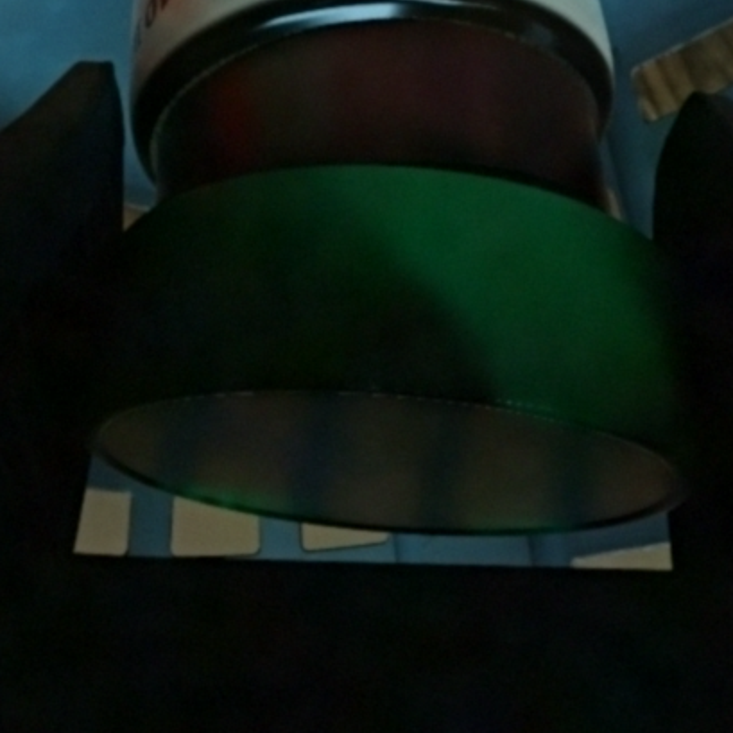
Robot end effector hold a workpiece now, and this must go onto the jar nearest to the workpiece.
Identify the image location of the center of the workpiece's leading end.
[390, 304]
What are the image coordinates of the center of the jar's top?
[384, 278]
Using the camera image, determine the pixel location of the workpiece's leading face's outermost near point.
[378, 162]
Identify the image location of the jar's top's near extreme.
[373, 163]
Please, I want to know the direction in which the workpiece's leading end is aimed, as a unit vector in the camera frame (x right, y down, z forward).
[0.09, -0.88, 0.46]
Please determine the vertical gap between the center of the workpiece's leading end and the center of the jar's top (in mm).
7
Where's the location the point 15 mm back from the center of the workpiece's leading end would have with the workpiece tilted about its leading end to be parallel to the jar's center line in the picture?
[401, 430]
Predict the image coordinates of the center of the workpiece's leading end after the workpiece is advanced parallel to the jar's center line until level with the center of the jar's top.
[385, 251]
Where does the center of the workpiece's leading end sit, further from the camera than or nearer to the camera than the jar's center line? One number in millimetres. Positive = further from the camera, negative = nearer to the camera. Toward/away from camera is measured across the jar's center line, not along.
-8
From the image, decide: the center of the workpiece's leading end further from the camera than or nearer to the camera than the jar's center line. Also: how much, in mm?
8 mm nearer
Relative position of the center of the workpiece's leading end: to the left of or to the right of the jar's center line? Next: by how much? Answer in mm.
0 mm
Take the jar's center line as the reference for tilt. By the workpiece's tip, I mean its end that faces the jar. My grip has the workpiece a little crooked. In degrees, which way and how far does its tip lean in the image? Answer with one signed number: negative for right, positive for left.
-8°
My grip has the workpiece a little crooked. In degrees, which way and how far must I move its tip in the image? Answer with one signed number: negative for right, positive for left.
8°
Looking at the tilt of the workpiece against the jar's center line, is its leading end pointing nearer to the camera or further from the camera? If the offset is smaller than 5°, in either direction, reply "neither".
neither
